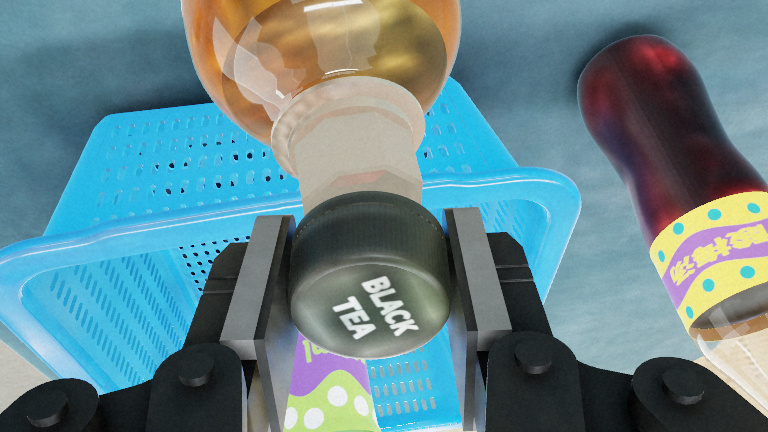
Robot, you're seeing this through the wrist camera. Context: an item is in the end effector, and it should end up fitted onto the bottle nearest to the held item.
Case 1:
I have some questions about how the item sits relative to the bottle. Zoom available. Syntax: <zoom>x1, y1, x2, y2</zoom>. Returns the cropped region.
<zoom>270, 120, 540, 390</zoom>
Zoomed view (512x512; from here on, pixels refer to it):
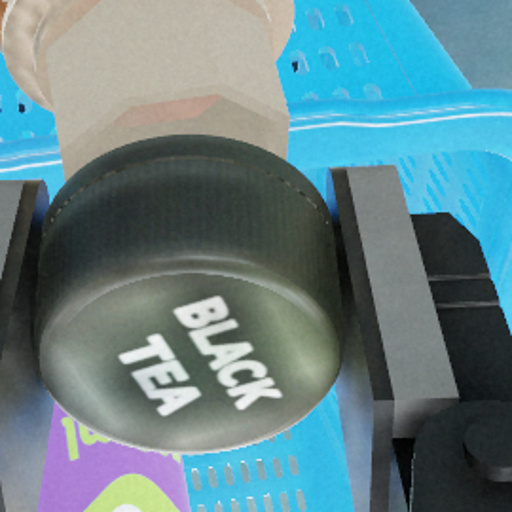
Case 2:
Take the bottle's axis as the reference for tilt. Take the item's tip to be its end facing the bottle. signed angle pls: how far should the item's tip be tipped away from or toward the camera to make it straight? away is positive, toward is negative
-14°
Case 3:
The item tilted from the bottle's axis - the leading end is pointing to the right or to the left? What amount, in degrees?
Right, 8°
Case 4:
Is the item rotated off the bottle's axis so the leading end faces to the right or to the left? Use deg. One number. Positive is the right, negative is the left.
8
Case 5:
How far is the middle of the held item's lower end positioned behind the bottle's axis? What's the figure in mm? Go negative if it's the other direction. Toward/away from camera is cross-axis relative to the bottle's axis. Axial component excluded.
6.2
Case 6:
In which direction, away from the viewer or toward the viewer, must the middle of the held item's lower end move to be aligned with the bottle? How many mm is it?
Toward, 6.2 mm
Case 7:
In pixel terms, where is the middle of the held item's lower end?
(188, 244)
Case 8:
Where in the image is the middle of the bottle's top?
(177, 162)
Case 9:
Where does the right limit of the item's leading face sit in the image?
(333, 227)
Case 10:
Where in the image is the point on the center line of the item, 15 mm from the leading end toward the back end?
(189, 356)
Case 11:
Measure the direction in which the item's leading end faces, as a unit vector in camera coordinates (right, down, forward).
[-0.03, -0.67, 0.75]
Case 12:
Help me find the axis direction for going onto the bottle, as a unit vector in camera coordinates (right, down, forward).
[-0.19, -0.81, 0.56]
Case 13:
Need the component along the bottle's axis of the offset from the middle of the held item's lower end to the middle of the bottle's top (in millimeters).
6.0 mm
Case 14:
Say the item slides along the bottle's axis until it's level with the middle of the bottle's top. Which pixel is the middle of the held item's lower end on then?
(178, 197)
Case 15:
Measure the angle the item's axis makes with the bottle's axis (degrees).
16°
